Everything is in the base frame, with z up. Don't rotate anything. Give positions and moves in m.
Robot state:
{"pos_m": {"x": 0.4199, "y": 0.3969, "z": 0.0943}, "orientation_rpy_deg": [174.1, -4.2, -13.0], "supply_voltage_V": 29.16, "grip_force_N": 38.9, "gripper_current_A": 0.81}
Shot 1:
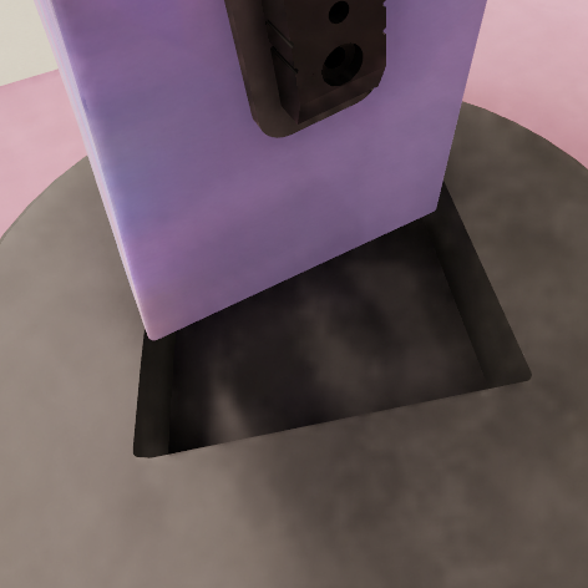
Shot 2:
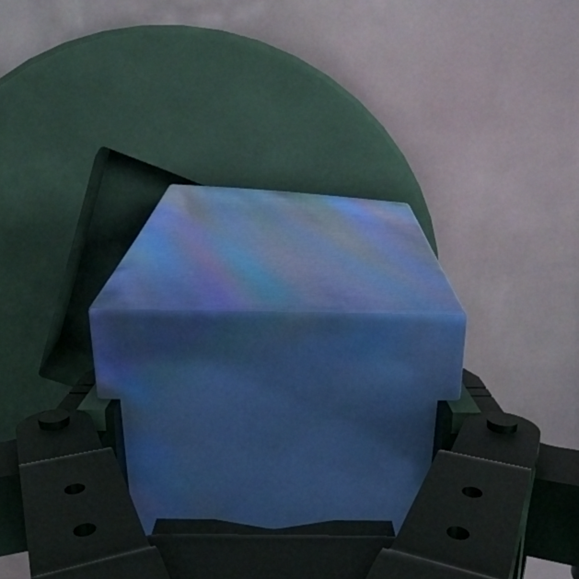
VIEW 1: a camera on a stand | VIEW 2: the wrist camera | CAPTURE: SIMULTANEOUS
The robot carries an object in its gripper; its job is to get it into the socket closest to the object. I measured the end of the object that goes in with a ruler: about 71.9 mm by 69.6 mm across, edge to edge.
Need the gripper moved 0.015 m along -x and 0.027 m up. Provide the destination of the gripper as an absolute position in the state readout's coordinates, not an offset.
{"x": 0.4049, "y": 0.3969, "z": 0.1213}
